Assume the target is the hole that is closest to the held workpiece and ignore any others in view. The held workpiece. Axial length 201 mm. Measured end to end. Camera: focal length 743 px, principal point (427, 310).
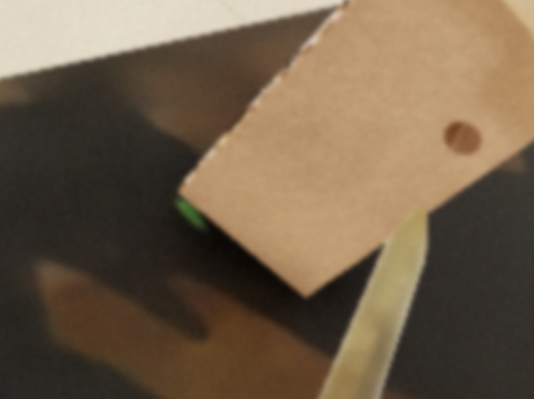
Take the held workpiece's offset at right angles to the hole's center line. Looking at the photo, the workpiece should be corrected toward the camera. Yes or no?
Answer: No

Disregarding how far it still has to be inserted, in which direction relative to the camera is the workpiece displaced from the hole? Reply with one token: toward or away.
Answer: toward

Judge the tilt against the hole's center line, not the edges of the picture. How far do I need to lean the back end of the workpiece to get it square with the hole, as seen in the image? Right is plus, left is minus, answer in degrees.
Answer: -3°

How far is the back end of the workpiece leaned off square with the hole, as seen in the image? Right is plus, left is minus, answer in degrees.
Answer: 3°

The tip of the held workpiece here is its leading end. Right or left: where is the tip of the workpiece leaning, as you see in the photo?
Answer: left

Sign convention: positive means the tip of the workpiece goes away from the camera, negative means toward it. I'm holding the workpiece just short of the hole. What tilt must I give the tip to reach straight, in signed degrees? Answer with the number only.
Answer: -13

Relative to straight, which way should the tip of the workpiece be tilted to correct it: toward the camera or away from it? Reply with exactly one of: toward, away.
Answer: toward

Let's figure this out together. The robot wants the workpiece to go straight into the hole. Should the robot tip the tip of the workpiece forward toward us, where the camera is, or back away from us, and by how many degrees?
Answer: Forward toward us, 13 degrees.
